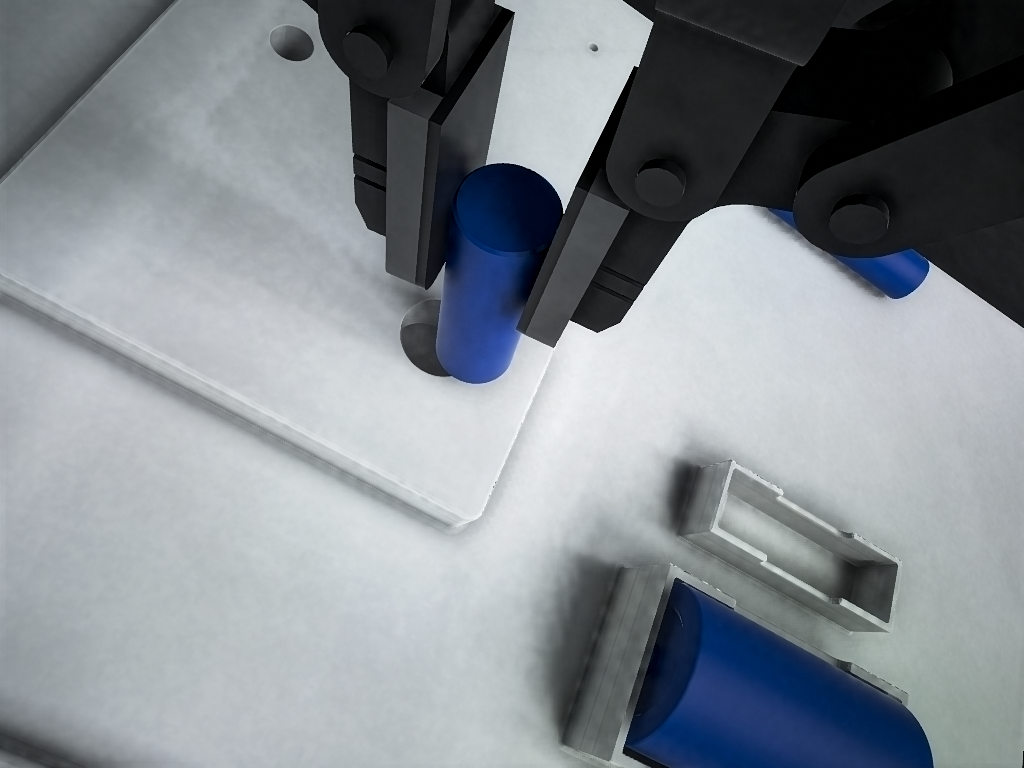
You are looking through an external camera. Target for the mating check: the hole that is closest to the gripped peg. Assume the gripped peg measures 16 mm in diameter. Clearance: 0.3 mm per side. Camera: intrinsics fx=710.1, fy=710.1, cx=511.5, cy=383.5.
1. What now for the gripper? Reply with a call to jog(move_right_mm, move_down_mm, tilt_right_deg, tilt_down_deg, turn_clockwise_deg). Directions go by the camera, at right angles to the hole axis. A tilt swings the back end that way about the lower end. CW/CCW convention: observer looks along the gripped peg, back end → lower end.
jog(-6.5, -2.6, 13, 4, 0)

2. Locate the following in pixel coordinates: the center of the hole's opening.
[440, 337]

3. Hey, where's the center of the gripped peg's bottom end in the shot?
[474, 348]

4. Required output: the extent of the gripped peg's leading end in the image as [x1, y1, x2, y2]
[435, 313, 512, 384]

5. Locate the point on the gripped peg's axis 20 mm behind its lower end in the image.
[485, 302]

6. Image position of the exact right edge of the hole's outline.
[479, 342]

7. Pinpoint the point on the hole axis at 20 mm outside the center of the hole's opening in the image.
[470, 299]

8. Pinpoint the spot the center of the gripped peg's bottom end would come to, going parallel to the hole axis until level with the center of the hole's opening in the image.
[470, 353]
